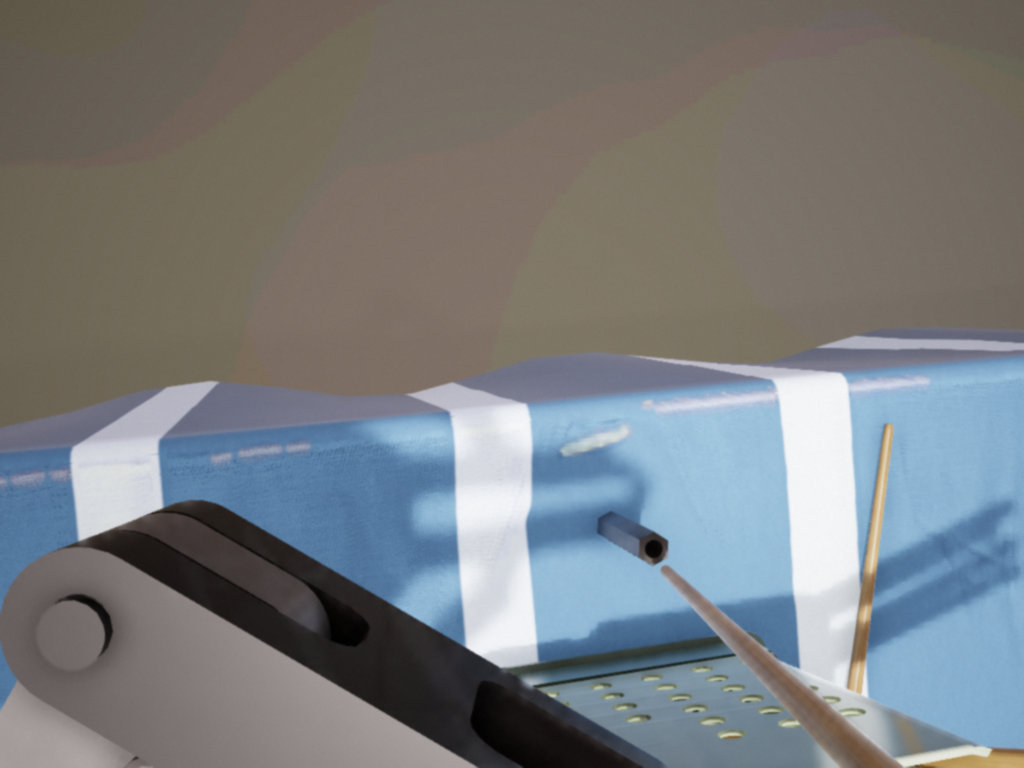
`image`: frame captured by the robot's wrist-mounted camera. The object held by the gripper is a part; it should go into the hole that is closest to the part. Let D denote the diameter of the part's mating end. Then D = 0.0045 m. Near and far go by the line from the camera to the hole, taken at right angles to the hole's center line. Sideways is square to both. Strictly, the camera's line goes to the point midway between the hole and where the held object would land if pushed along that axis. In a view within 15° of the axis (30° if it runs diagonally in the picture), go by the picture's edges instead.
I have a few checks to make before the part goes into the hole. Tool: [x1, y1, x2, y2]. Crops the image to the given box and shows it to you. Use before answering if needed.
[620, 510, 720, 610]
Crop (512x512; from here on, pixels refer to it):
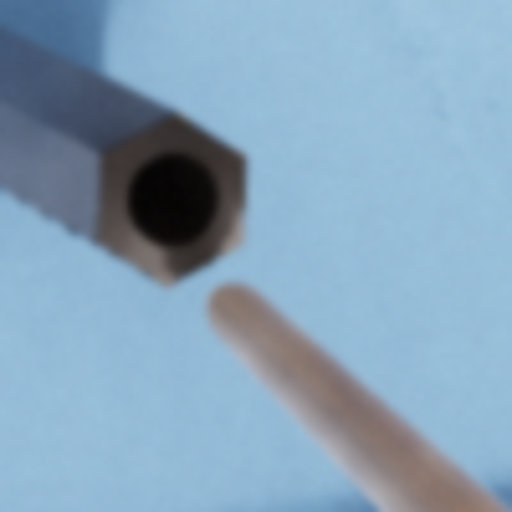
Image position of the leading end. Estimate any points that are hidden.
(227, 304)
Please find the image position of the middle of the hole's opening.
(173, 200)
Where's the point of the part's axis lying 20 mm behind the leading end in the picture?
(298, 372)
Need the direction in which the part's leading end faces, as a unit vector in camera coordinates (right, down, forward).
[-0.06, -0.02, 1.00]
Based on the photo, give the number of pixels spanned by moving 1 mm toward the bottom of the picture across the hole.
15.1
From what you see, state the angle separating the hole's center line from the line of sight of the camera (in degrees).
21
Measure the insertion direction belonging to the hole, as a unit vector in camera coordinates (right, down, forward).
[-0.18, -0.01, 0.98]
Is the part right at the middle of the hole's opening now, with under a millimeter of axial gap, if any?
No
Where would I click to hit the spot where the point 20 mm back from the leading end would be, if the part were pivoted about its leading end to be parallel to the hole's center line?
(336, 366)
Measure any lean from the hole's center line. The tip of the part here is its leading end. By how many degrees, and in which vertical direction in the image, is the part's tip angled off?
4° up
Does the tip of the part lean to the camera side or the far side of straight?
It leans to the far side, by 5°.
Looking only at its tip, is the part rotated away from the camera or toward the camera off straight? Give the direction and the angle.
Away from the camera, 5°
